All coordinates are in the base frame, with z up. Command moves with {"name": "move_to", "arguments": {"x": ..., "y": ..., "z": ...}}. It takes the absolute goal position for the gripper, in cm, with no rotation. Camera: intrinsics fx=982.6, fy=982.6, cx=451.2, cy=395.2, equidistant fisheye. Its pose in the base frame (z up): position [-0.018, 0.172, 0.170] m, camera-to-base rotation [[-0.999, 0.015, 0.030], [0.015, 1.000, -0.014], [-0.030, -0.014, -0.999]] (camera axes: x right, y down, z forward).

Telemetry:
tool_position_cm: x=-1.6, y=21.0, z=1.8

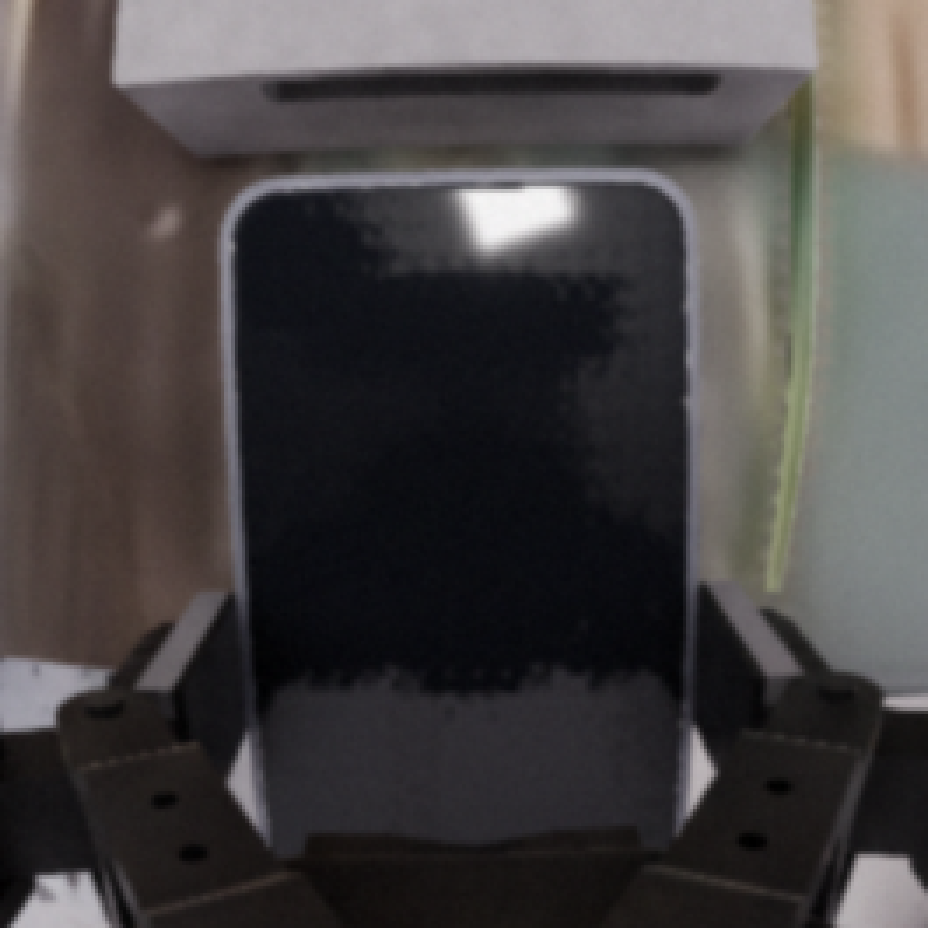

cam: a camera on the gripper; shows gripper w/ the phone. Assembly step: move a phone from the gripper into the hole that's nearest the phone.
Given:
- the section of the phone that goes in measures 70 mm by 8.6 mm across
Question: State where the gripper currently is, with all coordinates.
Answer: x=-1.6, y=21.0, z=1.8
